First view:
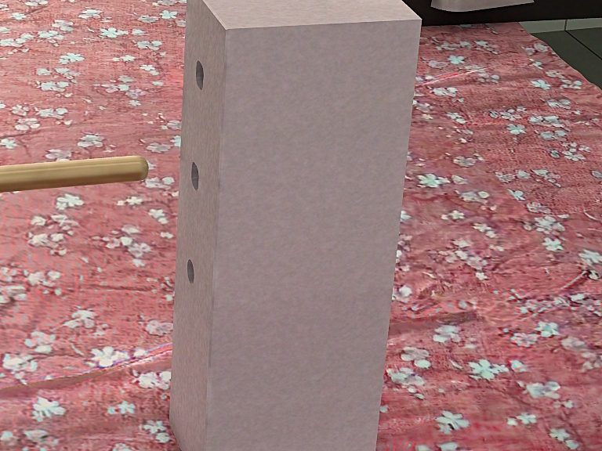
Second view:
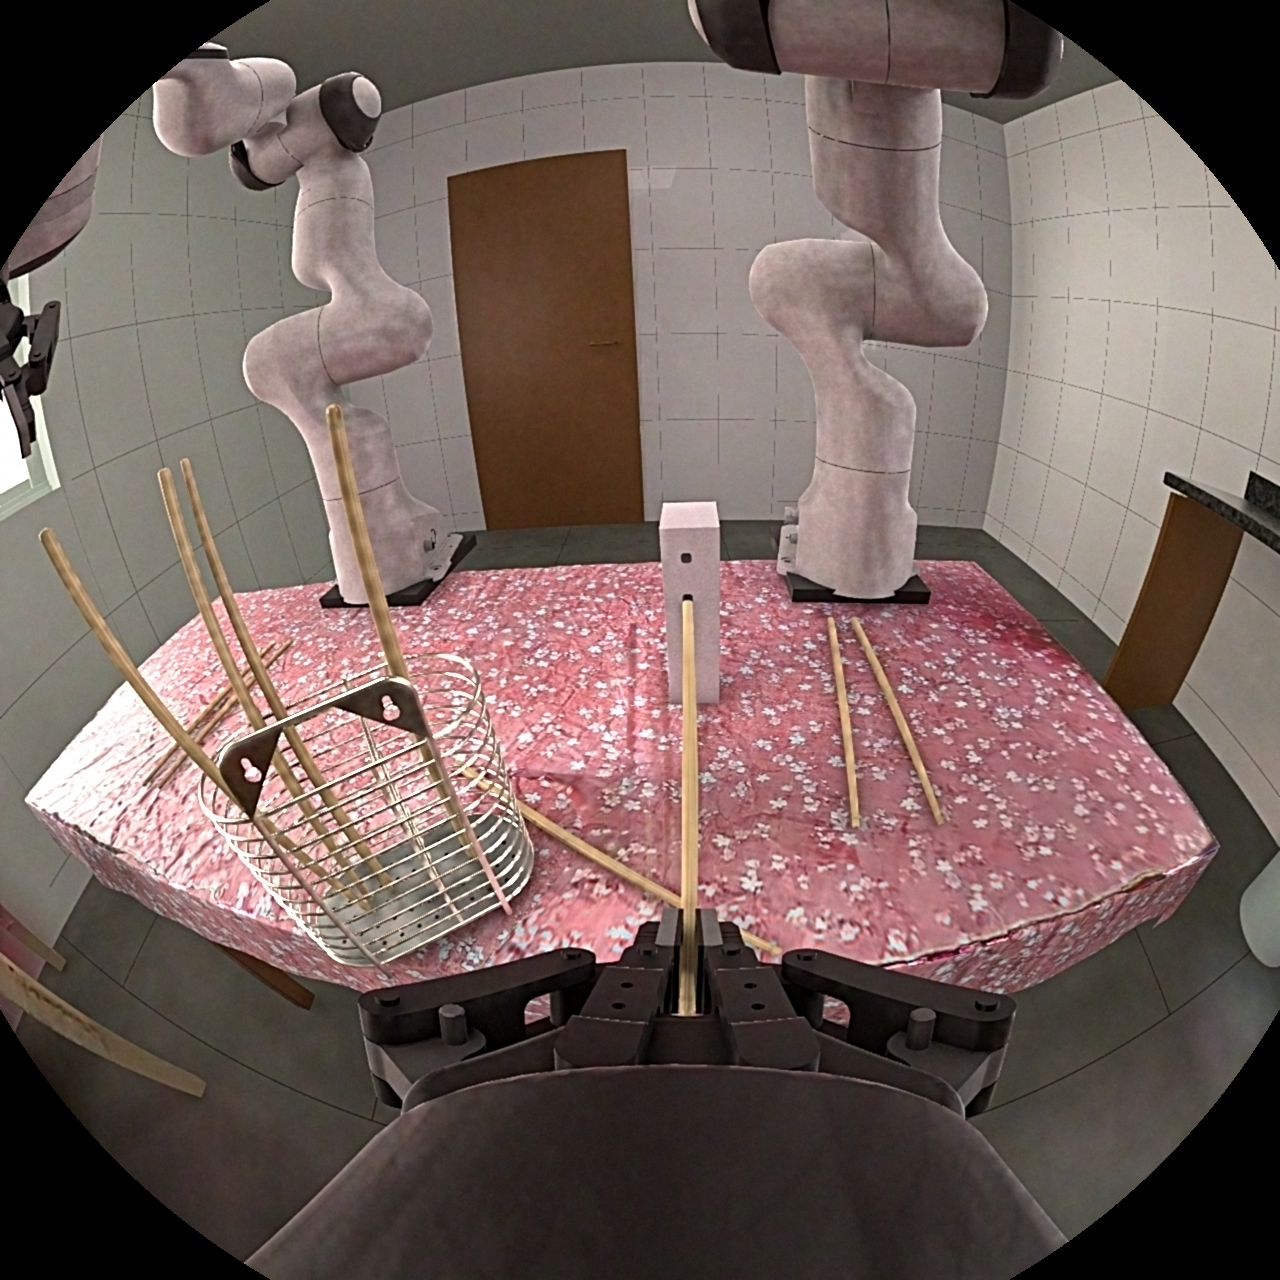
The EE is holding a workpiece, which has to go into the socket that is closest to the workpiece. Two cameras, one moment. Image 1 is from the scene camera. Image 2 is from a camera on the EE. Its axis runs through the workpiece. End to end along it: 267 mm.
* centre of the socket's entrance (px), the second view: (687, 598)
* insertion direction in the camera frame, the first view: [0.95, -0.08, 0.31]
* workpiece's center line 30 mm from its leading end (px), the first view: (45, 175)

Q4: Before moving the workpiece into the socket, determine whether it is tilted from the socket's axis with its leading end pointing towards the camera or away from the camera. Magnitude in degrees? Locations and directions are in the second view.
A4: away, 0.3°

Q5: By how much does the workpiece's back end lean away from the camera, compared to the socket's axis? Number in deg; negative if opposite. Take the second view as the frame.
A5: -0.3
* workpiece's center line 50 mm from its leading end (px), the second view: (688, 641)
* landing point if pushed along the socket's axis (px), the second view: (687, 593)
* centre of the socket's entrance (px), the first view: (195, 176)

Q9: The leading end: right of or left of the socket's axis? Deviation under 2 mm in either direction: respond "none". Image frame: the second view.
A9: none
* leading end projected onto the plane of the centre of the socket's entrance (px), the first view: (195, 163)
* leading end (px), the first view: (147, 167)

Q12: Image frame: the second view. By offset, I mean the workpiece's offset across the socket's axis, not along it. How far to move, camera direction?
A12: 4.3 mm away from the camera.
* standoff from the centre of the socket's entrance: 14.5 mm
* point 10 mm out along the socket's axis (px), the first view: (162, 179)
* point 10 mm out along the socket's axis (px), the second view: (687, 605)
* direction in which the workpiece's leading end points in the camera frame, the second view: [0.07, -0.54, 0.84]
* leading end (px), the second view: (687, 603)
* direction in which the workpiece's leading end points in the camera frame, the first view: [0.94, -0.09, 0.33]
